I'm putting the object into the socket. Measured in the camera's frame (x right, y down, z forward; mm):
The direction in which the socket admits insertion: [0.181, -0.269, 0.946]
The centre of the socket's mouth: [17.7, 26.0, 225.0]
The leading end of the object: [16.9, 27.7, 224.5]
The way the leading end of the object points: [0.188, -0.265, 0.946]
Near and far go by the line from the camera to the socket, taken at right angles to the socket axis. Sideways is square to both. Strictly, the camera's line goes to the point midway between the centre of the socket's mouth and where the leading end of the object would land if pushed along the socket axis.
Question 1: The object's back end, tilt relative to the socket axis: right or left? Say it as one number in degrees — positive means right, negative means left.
0

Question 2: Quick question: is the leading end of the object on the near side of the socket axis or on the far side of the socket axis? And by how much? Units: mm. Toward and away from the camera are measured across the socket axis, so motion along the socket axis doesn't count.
Far side, 2 mm

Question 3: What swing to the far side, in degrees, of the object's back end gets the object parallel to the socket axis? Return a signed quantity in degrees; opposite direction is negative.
0
